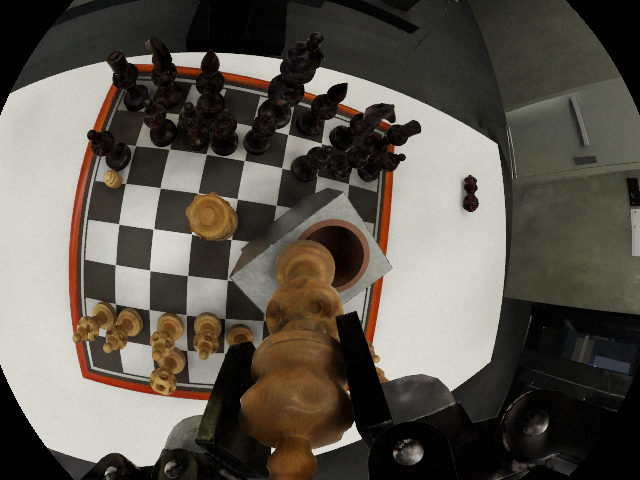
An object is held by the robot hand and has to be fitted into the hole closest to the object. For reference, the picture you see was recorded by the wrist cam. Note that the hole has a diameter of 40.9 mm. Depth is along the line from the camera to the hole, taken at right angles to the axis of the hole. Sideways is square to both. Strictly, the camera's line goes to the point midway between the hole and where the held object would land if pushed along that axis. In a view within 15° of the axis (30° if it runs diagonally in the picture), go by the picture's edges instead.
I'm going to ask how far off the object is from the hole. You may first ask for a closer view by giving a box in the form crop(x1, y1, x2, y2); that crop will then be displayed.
crop(150, 170, 460, 480)
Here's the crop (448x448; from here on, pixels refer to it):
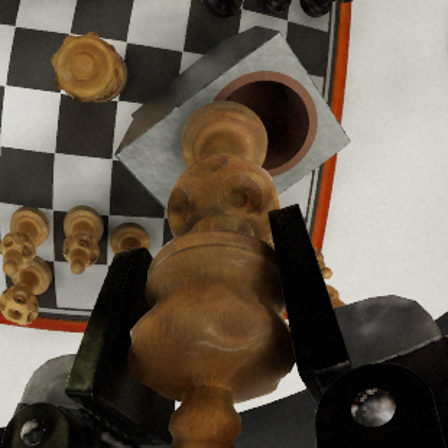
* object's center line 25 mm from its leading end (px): (224, 168)
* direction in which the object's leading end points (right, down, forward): [-0.07, -0.26, 0.96]
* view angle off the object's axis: 22 deg
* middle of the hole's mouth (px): (263, 127)
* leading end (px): (223, 141)
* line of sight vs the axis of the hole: 22 deg
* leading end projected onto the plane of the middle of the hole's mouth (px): (223, 139)
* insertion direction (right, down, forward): [-0.15, -0.25, 0.96]
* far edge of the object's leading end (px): (239, 176)
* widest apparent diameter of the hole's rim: 96 px
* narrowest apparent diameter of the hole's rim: 88 px

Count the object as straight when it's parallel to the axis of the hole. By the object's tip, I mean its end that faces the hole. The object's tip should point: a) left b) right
a

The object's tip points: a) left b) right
b
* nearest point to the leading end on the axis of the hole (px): (264, 129)

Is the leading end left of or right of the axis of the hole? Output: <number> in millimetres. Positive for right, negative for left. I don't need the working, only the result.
-17.5

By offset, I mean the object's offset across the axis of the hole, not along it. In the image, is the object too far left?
Yes
